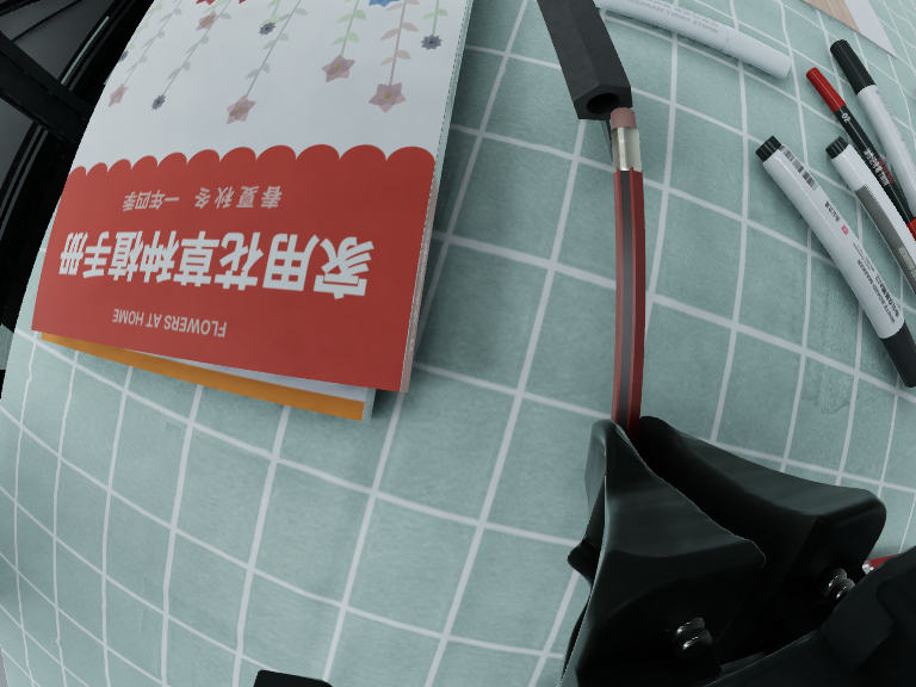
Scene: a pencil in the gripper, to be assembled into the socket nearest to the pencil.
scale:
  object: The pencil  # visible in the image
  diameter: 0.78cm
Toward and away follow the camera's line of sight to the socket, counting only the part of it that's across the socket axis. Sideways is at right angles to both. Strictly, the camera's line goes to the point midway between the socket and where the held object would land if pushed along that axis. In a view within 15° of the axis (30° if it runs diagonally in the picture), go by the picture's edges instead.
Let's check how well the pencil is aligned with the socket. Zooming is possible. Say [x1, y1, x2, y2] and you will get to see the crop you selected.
[550, 60, 700, 210]
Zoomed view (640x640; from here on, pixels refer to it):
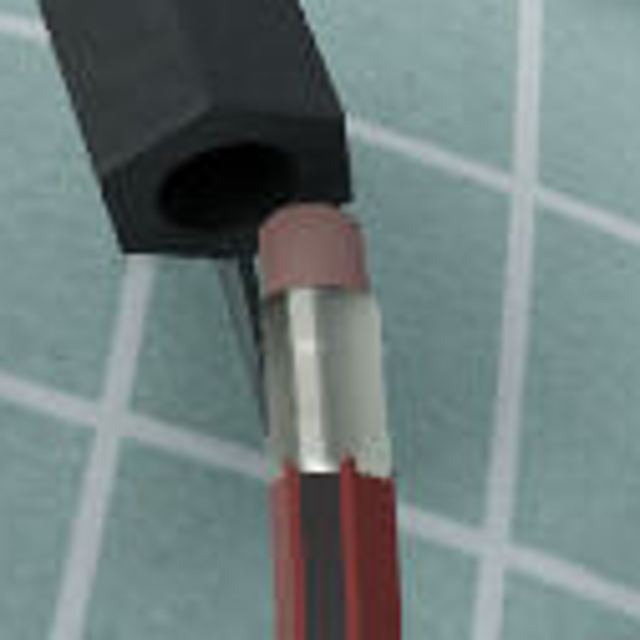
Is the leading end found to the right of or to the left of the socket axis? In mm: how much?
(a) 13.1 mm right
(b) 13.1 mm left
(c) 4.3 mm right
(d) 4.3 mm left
c
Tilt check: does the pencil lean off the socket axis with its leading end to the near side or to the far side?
Near side
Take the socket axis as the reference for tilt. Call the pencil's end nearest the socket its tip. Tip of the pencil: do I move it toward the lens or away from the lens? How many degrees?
Away from the lens, 9°
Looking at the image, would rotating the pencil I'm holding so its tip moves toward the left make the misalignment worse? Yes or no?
No
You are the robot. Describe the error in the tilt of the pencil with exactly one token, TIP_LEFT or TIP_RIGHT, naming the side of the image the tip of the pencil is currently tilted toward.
TIP_RIGHT
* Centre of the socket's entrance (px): [230, 188]
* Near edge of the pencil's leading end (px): [302, 199]
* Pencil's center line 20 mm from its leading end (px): [333, 517]
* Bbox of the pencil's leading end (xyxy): [257, 199, 362, 239]
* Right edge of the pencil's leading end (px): [362, 216]
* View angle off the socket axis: 56 degrees
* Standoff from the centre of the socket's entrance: 3.6 mm
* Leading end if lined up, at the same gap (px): [245, 232]
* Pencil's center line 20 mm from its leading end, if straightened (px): [398, 491]
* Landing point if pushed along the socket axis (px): [294, 175]
